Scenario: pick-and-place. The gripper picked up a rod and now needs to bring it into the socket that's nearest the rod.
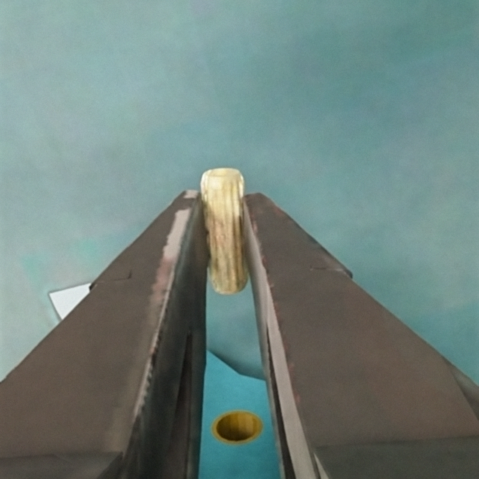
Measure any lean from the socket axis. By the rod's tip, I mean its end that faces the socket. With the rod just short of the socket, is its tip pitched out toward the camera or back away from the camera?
Back away from the camera
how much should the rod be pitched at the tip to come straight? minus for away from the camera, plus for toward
+4.7°
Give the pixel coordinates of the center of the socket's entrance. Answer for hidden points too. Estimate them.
(237, 426)
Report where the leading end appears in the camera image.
(229, 286)
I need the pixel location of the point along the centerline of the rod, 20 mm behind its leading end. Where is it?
(223, 191)
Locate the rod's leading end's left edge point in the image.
(210, 288)
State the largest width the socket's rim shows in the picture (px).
42 px
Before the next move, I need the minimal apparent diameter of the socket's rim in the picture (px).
27 px
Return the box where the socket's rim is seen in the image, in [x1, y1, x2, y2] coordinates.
[216, 413, 258, 441]
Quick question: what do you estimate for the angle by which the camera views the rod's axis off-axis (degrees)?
62.8°
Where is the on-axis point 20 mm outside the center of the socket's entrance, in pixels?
(232, 346)
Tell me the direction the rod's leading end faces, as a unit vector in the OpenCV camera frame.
[0.06, 0.93, 0.37]
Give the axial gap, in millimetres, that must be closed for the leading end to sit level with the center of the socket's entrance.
34 mm
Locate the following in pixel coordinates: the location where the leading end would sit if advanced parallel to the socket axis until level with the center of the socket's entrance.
(238, 426)
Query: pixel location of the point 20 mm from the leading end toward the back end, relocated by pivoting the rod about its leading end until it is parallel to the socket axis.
(223, 189)
